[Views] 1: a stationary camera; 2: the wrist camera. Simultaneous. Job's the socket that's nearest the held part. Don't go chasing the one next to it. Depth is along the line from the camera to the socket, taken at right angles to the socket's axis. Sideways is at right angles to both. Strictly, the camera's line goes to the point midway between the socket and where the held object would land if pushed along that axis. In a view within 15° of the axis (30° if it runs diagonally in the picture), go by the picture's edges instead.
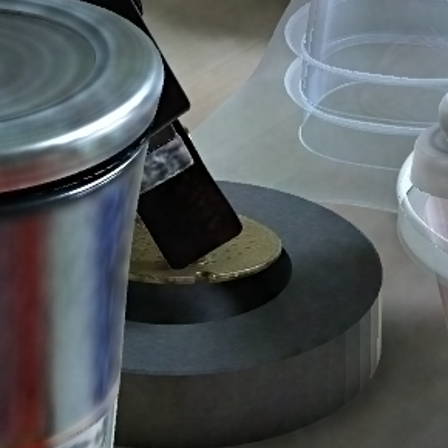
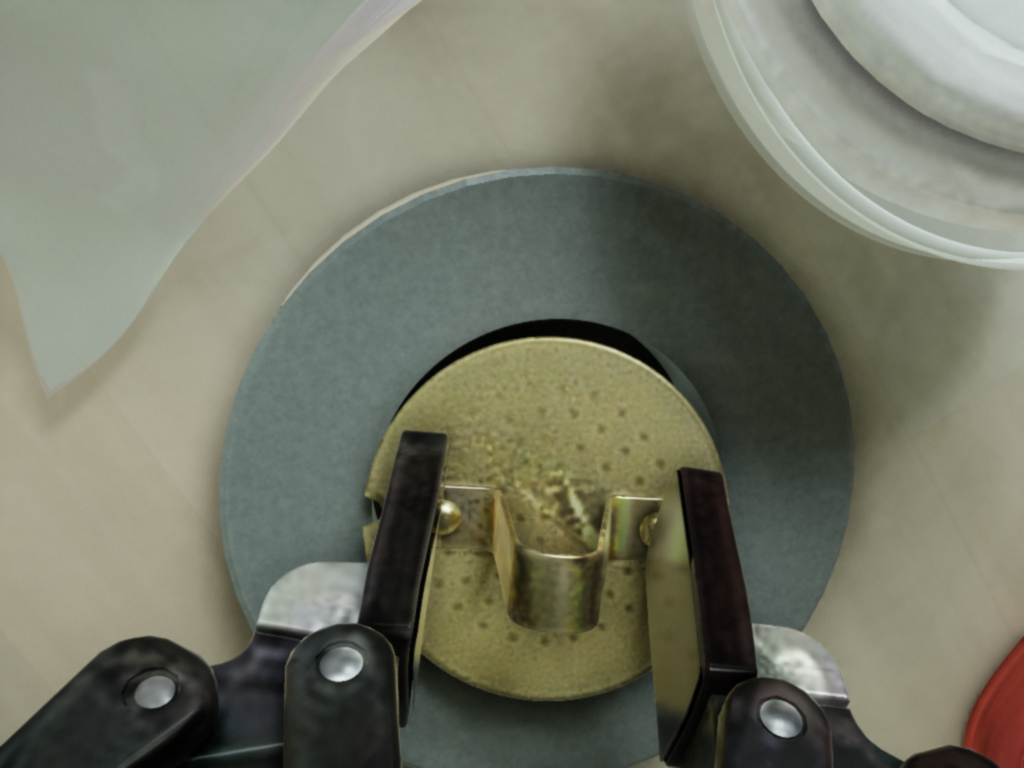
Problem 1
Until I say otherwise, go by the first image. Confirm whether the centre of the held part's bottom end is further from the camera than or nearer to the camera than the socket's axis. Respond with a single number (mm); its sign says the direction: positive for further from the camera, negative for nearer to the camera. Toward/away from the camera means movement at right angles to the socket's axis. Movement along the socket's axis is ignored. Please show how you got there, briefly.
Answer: The first image: leading end at [169, 248], socket at [178, 268]
The second image: leading end at [547, 519], socket at [553, 498]
Let g be the gap along the axis, d the offset away from the first image's camera, and s the offset to the right in the first image
s ≈ -2.2 mm
In the first image it looks 5.5 mm out along the axis: 0.88 g + 0.48 d = 5.5
In the second image it looks 2.3 mm out along the axis: 0.37 g - 0.73 d - 0.57 s = 2.3
Solving: g = 5.5 mm, d = 1.4 mm
So: +1.4
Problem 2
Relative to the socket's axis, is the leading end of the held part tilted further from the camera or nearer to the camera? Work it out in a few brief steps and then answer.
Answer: If it were straight, the held part would be seen about 62° from end-on
It's seen about 71° from end-on
Its rear end leans 71 - 62 = 9° further from the camera, so its leading end points nearer to the camera
So: Nearer
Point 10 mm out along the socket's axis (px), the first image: [178, 235]
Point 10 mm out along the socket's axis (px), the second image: [566, 518]
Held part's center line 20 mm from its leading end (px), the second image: [557, 551]
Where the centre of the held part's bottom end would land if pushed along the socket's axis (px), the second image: [541, 507]
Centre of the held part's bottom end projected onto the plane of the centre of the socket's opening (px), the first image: [170, 266]
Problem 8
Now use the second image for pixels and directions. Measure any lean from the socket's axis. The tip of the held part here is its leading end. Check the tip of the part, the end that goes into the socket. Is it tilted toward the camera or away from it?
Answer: Away from it
